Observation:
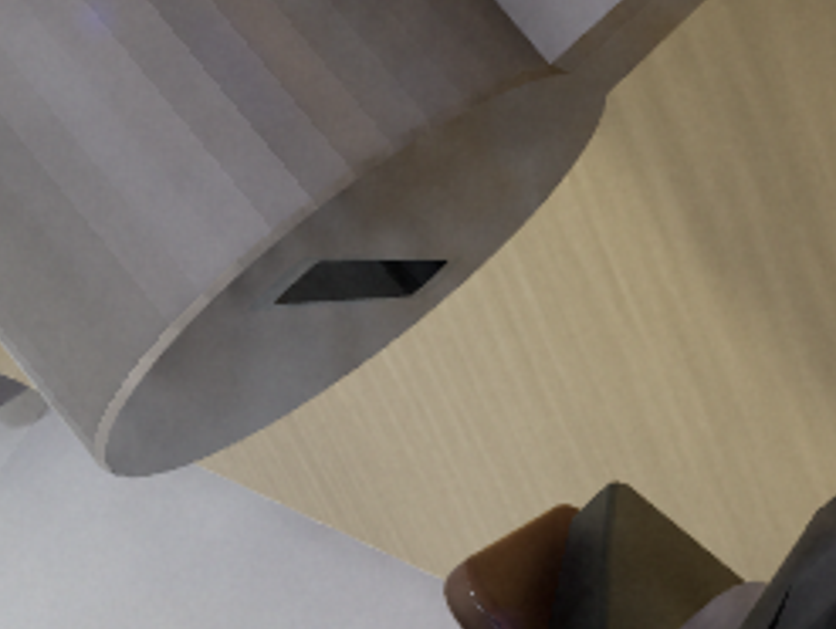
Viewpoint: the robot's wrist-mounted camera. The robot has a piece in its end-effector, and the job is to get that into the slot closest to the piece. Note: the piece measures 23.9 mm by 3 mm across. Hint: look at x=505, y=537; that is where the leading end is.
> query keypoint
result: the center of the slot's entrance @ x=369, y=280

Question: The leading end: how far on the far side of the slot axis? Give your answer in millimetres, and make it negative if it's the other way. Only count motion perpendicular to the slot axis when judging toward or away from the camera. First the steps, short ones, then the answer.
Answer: Leading end at x=505, y=537, slot at x=369, y=280
Gap along the axis ≈ 20.5 mm
Pushed straight in, it lands at x=325, y=317
Its miss has a component of 2.5 px further from the camera
Scale that way ≈ 3.33 px/mm
Offset = 2.5 / 3.33 = 0.8 mm
Answer: +0.8
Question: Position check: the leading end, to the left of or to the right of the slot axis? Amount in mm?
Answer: left, 4.0 mm
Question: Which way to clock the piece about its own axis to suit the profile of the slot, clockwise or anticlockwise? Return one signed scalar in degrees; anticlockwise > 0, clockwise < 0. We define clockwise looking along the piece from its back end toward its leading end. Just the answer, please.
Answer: -7
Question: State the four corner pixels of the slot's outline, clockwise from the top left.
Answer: x=270, y=304, x=317, y=260, x=451, y=260, x=411, y=296
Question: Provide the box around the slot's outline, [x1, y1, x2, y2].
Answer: [270, 260, 451, 304]
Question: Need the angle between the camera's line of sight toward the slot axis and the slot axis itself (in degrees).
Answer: 76°
